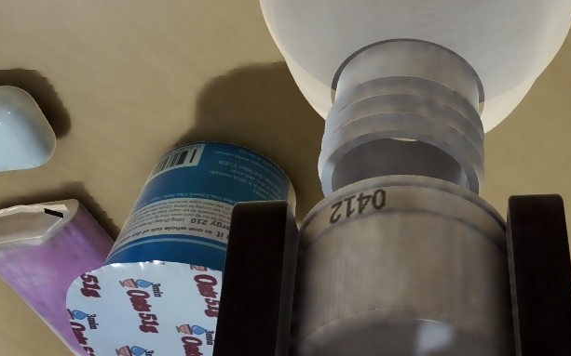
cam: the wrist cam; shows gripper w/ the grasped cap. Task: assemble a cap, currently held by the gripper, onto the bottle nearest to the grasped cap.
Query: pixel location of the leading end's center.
(404,255)
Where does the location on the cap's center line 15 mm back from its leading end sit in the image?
(402,339)
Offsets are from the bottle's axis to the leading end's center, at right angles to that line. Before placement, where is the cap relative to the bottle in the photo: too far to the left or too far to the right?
It's too far to the right.
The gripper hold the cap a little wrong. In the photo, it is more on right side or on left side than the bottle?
Right side
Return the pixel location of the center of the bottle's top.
(399,187)
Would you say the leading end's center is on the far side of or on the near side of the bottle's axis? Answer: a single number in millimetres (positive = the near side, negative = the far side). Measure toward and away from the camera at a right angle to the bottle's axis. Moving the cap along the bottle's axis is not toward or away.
0
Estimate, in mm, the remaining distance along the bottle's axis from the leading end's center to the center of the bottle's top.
13 mm
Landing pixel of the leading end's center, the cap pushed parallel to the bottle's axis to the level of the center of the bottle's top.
(409,188)
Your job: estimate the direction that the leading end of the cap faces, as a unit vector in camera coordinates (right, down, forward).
[0.02, -0.57, 0.82]
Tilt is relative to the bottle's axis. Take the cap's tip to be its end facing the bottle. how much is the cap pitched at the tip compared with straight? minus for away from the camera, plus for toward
-5°
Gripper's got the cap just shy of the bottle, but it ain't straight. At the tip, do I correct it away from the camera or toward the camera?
Toward
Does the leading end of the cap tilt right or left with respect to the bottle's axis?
left
